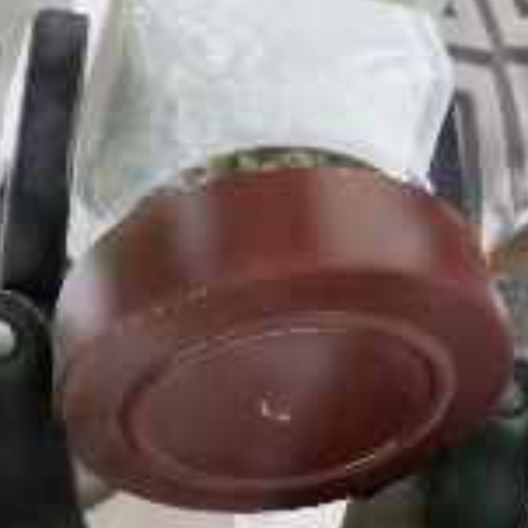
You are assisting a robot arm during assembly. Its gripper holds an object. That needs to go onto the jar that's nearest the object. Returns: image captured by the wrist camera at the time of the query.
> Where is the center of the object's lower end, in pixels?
[273, 314]

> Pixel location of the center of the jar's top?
[269, 275]

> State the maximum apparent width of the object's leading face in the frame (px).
432 px

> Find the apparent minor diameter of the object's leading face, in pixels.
253 px

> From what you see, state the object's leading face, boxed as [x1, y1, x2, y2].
[55, 164, 485, 425]

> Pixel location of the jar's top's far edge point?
[287, 392]

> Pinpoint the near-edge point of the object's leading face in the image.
[251, 169]

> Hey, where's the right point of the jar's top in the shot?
[448, 242]

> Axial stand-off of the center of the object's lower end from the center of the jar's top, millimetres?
6.1 mm

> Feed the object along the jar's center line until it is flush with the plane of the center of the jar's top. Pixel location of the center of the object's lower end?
[268, 275]

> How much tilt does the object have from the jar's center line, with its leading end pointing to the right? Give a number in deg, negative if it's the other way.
-0.2

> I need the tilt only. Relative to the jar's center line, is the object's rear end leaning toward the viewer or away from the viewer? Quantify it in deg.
Away, 8.9°

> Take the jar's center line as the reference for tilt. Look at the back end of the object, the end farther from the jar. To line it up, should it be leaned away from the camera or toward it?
Toward it
